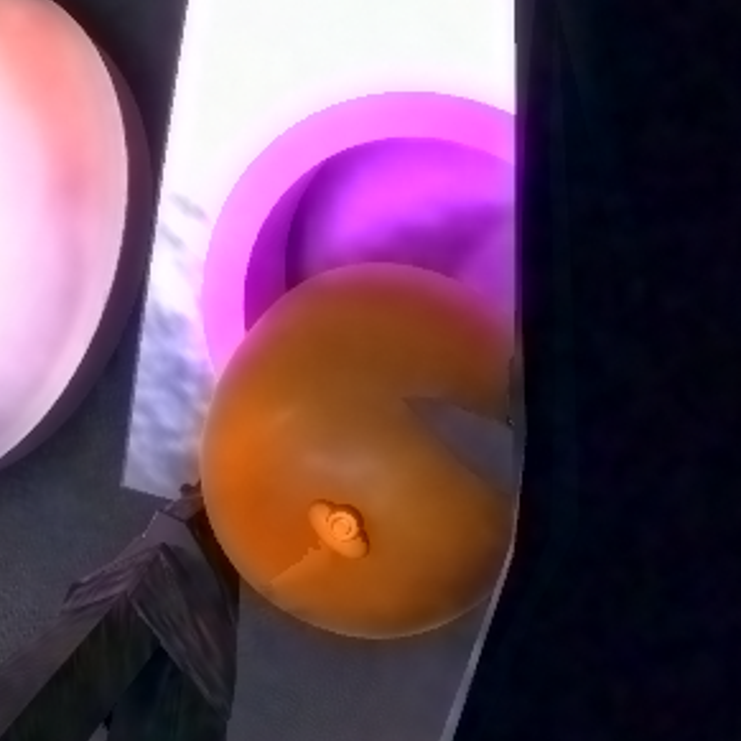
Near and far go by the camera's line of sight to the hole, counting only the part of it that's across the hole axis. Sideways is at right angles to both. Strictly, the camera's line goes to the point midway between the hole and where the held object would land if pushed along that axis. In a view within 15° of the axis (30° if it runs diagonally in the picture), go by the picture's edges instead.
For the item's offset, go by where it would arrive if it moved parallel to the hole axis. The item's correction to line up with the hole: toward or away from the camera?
Toward
